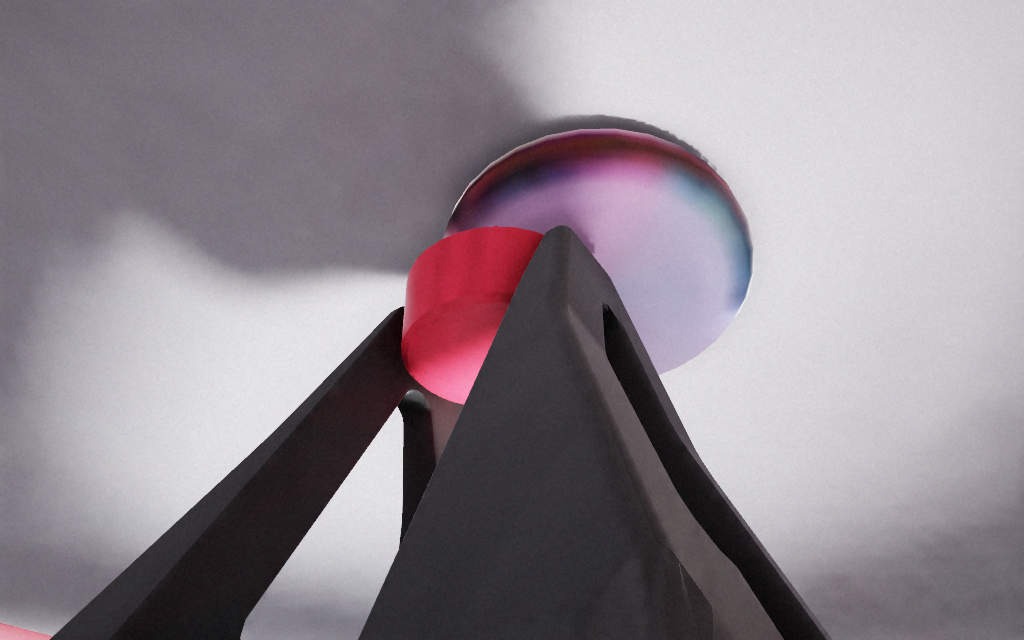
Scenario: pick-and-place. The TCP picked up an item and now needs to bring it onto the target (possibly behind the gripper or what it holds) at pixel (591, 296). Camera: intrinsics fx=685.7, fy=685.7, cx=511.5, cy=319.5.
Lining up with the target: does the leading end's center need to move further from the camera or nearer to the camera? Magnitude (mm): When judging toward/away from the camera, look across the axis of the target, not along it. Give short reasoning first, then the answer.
Leading end at [497, 291], target at [591, 296]
Gap along the axis ≈ 4.1 mm
Pushed straight on, it lands at [499, 275]
Its miss has a component of 15.5 px nearer to the camera
Scale that way ≈ 4.33 px/mm
Offset = 15.5 / 4.33 = 3.6 mm
So: further, 3.6 mm
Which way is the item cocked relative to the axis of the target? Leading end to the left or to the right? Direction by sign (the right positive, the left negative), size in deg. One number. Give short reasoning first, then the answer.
Leading end at [497, 291]
10 mm back along its center line: [498, 339]
If it were straight, that would be at [491, 334]
The difference has a component of 6.8 px to the right
At about 6.35 px/mm, that's 6.8 / 6.35 = 1.1 mm
Its tail end leans asin(1.1 / 10) = 6° that way, so its leading end points to the left
So: -6
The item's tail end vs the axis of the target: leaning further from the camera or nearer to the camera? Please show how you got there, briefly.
Leading end at [497, 291]
10 mm back along its center line: [498, 339]
If it were straight, that would be at [491, 334]
The difference has a component of 5.2 px further from the camera
At about 4.41 px/mm, that's 5.2 / 4.41 = 1.2 mm
Its tail end leans asin(1.2 / 10) = 7° that way, so its leading end points nearer to the camera
So: further
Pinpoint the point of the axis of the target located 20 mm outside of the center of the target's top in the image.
[592, 384]
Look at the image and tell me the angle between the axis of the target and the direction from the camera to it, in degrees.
43 deg
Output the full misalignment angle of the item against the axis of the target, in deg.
9 deg
